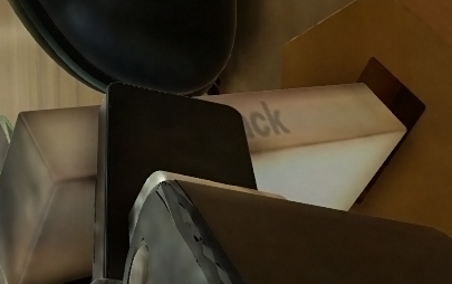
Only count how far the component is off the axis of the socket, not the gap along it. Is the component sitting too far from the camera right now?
Yes
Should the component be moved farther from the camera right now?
No
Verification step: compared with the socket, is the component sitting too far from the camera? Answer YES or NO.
YES
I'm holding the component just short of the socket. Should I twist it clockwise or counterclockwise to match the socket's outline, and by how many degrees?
Counterclockwise, 2 degrees.
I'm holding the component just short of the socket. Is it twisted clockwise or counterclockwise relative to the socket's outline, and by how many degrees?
Clockwise, 2 degrees.
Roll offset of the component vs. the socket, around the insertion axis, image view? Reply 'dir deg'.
cw 2
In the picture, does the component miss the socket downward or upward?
It misses downward in the picture.
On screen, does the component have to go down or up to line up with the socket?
Up
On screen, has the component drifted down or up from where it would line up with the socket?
Down
